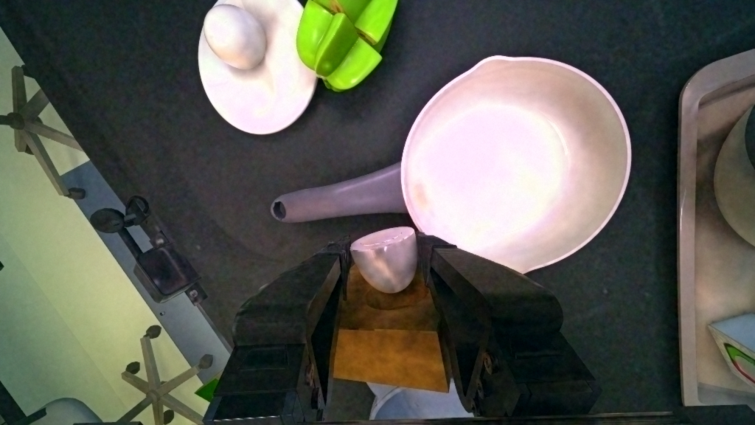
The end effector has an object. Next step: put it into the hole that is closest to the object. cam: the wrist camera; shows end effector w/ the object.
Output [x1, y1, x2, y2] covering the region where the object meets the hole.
[320, 210, 470, 360]
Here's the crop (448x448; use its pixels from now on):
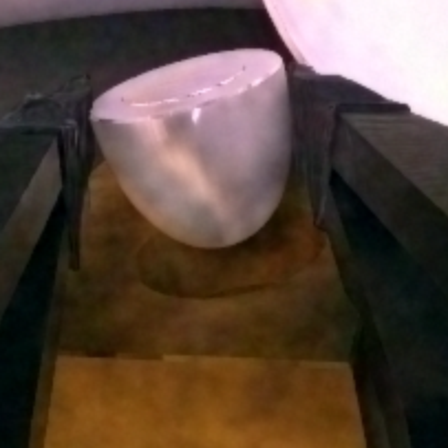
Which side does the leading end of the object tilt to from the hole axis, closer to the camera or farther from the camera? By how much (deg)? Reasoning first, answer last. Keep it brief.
If it were straight, the object would be seen about 65° from end-on
It's seen about 65° from end-on
Its back end leans 65 - 65 = 0°
Answer: 0°
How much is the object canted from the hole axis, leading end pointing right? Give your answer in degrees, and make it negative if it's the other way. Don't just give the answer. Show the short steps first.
Leading end at [228, 237]
30 mm back along its center line: [184, 84]
If it were straight, that would be at [195, 82]
The difference has a component of 11.4 px left
At about 5.59 px/mm, that's 11.4 / 5.59 = 2.0 mm
Its back end leans asin(2.0 / 30) = 4° that way, so its leading end points right
Answer: 4
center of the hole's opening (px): [229, 244]
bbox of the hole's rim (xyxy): [134, 201, 327, 299]
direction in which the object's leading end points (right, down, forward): [0.27, 0.95, 0.14]
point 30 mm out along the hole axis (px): [197, 91]
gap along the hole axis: 2.1 mm
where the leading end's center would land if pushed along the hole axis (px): [230, 248]
